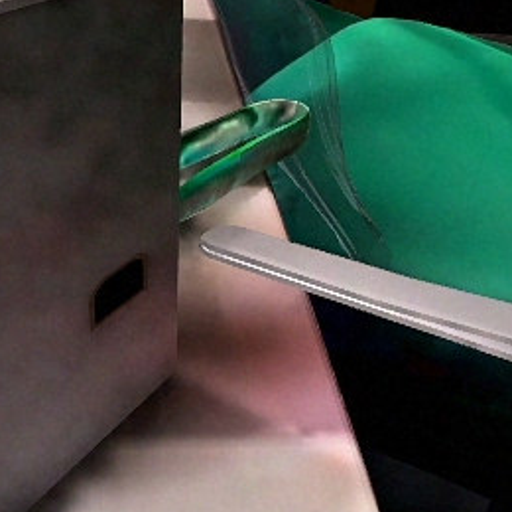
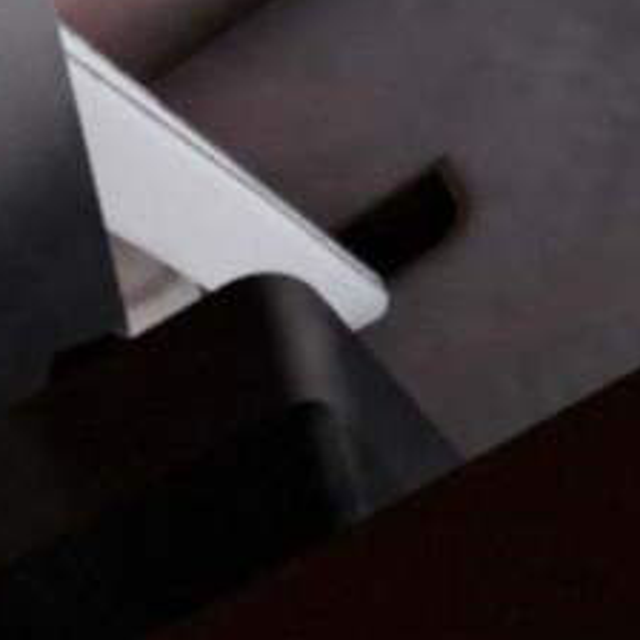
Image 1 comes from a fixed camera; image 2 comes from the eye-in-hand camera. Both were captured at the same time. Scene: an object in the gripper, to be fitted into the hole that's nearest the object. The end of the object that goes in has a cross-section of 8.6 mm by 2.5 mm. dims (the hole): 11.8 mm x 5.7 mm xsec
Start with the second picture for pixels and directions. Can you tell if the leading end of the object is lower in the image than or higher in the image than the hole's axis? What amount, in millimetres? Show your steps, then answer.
Leading end at [348, 319], hole at [389, 236]
Gap along the axis ≈ 12.8 mm
Pushed straight in, it lands at [414, 364]
Its miss has a component of 130.6 px down in the image
Scale that way ≈ 12.21 px/mm
Offset = 130.6 / 12.21 = 10.7 mm
=> 10.7 mm lower

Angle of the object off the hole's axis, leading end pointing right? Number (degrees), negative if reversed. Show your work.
Leading end at [348, 319]
30 mm back along its center line: [175, 207]
If it were straight, that would be at [168, 199]
The difference has a component of 6.9 px right
At about 13.64 px/mm, that's 6.9 / 13.64 = 0.5 mm
Its tail end leans asin(0.5 / 30) = 1° that way, so its leading end points left
=> -1

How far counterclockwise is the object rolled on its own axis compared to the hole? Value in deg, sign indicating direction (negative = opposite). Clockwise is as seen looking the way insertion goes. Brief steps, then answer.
Across its leading end, its midline runs from [305, 342] to [392, 297]
Matched to the hole, that would run from [307, 346] to [390, 293]
So it's rolled about 6° clockwise
=> -6

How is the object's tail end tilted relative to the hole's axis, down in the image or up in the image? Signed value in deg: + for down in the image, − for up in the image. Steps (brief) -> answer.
Leading end at [348, 319]
30 mm back along its center line: [175, 207]
If it were straight, that would be at [168, 199]
The difference has a component of 9.4 px down in the image
At about 14.16 px/mm, that's 9.4 / 14.16 = 0.7 mm
Its tail end leans asin(0.7 / 30) = 1° that way, so its leading end points up in the image
=> +1
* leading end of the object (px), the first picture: [211, 236]
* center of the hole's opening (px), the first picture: [119, 288]
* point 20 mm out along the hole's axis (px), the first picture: [243, 333]
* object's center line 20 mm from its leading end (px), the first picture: [356, 278]
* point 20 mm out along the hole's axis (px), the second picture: [283, 158]
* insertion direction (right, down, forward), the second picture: [0.45, 0.30, 0.84]
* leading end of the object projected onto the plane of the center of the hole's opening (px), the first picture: [129, 210]

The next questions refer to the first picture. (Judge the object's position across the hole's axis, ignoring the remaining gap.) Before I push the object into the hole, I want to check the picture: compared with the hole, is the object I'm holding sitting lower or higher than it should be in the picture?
higher

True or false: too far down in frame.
False
